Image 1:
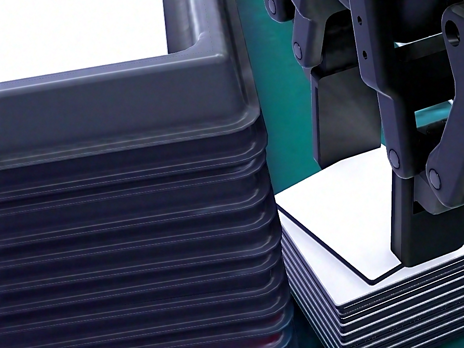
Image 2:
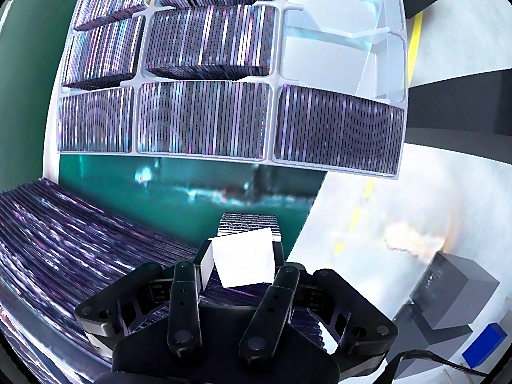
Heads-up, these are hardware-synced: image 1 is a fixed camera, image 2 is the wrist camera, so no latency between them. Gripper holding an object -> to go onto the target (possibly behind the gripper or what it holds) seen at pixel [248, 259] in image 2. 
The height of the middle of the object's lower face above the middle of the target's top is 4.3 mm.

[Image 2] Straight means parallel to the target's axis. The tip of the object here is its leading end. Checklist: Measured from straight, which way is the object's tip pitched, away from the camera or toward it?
The tip is pitched 5° away from the camera.
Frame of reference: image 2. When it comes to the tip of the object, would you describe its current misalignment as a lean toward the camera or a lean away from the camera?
Away
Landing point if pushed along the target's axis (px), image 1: (375, 221)
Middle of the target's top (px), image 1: (368, 228)
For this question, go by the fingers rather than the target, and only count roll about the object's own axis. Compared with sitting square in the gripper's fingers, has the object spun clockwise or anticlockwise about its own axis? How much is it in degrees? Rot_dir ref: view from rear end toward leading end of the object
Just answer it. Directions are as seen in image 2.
Anticlockwise, 13 degrees
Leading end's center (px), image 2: (245, 258)
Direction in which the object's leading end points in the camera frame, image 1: [0.06, 0.77, 0.63]
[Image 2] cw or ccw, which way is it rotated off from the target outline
ccw
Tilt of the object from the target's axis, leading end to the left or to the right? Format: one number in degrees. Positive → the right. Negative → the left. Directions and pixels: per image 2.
-1
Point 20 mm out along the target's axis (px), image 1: (364, 180)
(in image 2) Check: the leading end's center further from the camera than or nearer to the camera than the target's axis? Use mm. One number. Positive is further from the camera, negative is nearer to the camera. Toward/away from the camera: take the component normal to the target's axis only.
-3
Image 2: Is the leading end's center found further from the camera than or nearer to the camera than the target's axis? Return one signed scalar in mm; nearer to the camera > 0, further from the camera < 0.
3
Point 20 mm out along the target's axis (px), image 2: (246, 274)
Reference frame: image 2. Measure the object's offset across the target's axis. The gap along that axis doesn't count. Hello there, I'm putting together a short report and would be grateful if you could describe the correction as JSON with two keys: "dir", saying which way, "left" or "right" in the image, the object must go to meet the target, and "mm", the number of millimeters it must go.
{"dir": "right", "mm": 2}
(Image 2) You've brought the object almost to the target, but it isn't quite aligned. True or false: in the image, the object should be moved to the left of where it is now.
False
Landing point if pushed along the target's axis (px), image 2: (245, 255)
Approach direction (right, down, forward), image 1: [0.15, 0.76, 0.64]
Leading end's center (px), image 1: (374, 211)
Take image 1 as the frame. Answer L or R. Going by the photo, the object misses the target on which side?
R
